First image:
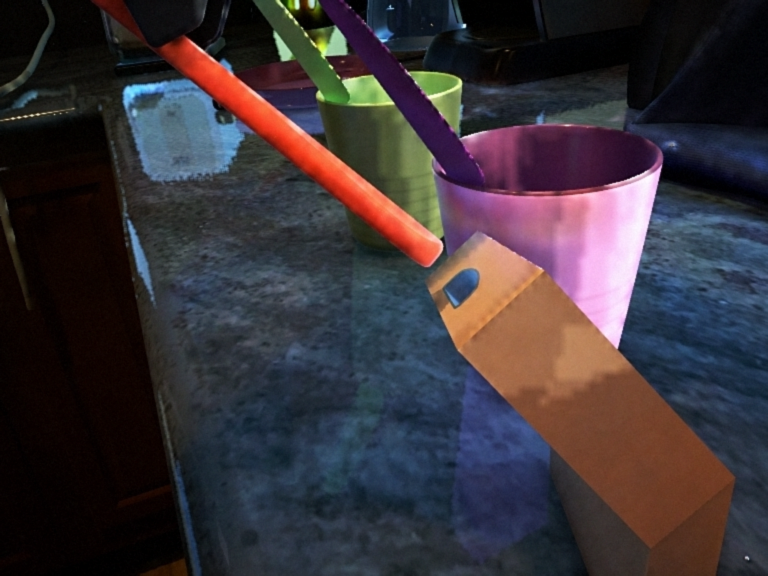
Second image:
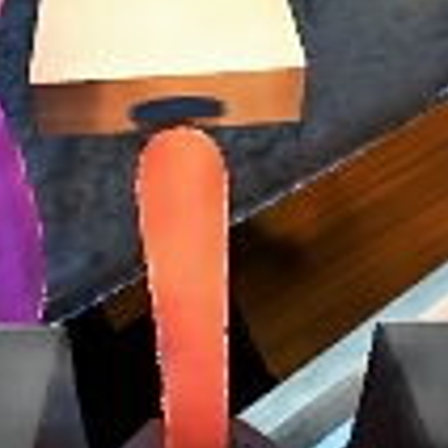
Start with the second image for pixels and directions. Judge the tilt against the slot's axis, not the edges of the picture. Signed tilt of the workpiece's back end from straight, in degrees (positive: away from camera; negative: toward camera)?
+8°

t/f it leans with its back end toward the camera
false

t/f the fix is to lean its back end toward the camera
true
